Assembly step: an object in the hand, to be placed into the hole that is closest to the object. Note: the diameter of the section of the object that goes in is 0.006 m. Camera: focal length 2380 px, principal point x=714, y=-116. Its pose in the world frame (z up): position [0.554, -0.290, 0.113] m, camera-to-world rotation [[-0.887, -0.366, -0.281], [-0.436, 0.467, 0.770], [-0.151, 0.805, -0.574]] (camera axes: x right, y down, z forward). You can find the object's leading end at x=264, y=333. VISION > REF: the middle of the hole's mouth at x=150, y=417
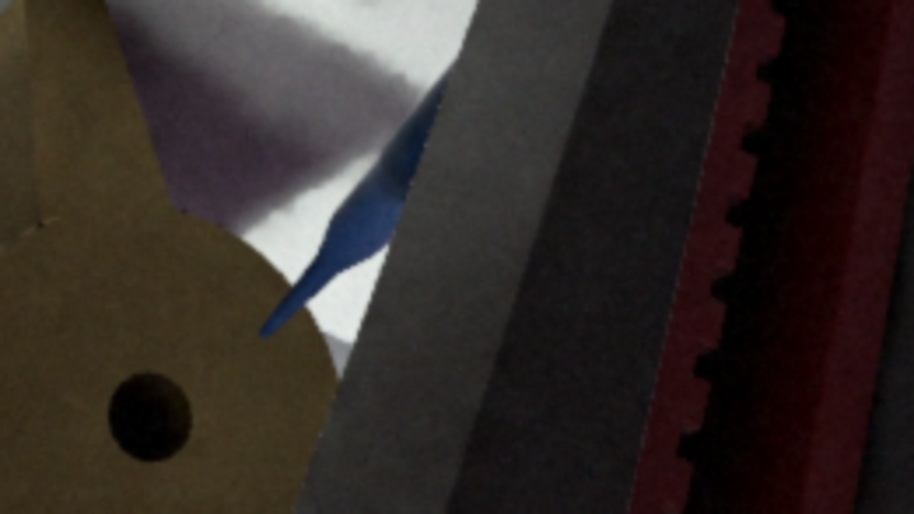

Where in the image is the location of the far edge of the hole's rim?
x=187, y=397
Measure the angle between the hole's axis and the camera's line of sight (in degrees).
28 deg
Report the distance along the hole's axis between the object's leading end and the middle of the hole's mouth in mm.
10.8 mm
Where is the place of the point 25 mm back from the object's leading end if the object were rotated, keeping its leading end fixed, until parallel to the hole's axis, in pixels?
x=420, y=248
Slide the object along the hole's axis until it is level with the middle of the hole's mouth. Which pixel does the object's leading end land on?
x=205, y=365
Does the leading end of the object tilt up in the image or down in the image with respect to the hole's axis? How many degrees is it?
Down, 12 deg
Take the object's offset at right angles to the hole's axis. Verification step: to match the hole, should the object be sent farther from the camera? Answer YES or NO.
NO
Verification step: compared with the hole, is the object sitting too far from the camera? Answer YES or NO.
YES
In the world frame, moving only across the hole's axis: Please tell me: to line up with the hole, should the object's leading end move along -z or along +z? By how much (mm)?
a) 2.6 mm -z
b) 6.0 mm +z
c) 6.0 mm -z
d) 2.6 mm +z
b
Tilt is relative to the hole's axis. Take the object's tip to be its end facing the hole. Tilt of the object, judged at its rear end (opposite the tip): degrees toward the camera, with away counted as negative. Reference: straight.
-5°
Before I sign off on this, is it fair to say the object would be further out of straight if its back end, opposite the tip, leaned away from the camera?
Yes
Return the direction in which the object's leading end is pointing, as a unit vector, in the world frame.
[0.10, 0.97, 0.21]
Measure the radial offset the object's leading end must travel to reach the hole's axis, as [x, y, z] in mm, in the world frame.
[3.3, -0.7, 6.0]
